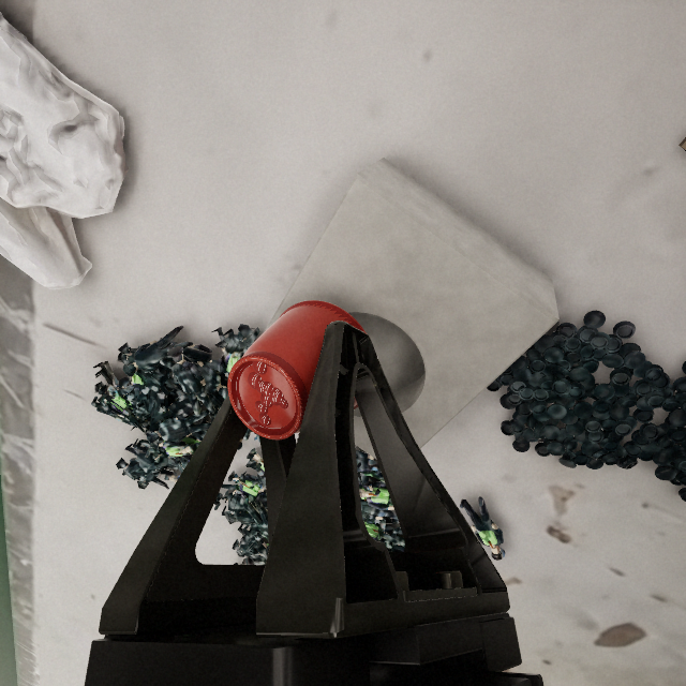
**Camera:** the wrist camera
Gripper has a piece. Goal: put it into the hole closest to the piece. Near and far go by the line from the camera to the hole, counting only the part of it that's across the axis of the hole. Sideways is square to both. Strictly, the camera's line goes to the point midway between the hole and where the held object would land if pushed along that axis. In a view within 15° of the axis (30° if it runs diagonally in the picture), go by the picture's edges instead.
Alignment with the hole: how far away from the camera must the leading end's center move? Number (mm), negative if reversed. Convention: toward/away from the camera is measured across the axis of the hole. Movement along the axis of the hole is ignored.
3
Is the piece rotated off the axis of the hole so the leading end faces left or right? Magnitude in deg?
12° right
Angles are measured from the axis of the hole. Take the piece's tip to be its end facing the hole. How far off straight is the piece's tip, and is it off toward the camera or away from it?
2°, away from the camera
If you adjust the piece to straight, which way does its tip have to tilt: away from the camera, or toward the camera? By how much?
Toward the camera, 2 degrees
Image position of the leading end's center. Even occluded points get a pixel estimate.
x=322, y=358
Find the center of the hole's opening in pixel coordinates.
x=363, y=368
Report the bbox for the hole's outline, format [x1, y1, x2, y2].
[306, 312, 425, 418]
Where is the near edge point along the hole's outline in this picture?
x=392, y=322
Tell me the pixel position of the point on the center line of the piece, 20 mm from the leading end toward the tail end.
x=287, y=382
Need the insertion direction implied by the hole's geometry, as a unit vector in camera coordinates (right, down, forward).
[0.31, -0.47, 0.83]
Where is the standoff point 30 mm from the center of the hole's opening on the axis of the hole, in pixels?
x=335, y=421
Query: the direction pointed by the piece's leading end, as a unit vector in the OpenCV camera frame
[0.47, -0.32, 0.82]
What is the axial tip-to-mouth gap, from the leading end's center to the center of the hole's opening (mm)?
11
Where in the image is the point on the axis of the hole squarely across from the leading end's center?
x=354, y=385
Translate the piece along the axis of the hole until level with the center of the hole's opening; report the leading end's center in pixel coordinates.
x=333, y=342
